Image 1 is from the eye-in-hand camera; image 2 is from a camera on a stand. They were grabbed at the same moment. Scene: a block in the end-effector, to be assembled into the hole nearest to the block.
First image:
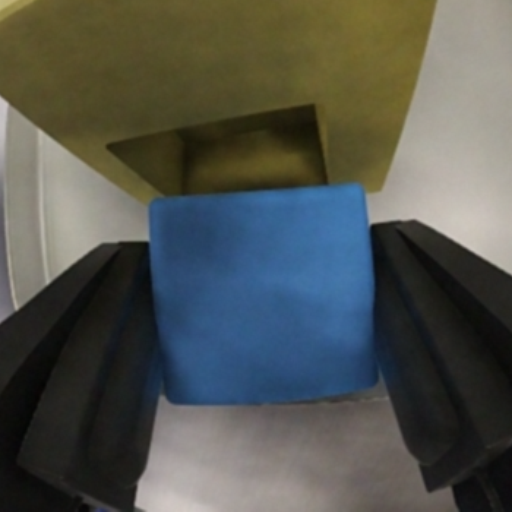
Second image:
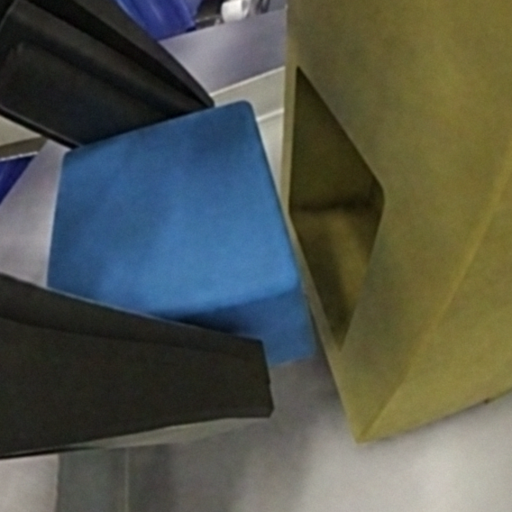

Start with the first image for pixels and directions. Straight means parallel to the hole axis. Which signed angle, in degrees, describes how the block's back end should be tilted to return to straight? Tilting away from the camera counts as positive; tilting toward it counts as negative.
-13.1°

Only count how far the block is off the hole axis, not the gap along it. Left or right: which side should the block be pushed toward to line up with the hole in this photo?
left
